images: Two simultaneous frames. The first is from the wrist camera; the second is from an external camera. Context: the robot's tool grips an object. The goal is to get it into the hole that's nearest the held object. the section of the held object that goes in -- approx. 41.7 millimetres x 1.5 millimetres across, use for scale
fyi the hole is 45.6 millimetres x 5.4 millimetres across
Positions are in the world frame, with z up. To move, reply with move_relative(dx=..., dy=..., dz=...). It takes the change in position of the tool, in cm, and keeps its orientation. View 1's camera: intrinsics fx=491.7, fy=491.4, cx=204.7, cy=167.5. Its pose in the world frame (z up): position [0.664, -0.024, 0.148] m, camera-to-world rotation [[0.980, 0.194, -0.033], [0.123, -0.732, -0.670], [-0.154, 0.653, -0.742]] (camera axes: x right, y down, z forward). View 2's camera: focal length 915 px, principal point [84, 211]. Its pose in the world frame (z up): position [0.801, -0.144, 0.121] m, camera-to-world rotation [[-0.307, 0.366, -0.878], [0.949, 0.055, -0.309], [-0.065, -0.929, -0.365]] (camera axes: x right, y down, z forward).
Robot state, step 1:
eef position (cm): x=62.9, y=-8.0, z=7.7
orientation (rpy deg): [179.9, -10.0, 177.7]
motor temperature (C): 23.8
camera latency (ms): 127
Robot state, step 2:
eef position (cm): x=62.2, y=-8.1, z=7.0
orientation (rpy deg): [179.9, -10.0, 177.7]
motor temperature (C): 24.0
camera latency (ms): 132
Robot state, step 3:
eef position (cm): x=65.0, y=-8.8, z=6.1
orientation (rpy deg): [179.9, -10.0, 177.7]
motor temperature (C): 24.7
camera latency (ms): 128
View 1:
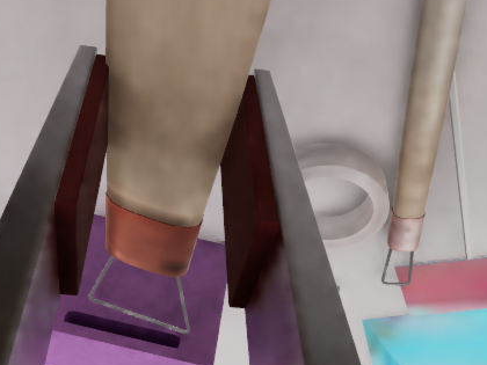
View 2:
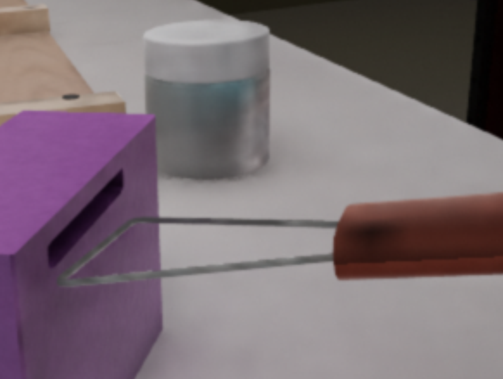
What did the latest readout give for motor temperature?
24.7 C
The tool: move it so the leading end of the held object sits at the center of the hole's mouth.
move_relative(dx=-0.5, dy=-0.2, dz=0.5)
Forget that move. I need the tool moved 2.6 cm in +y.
move_relative(dx=0.0, dy=2.6, dz=0.0)
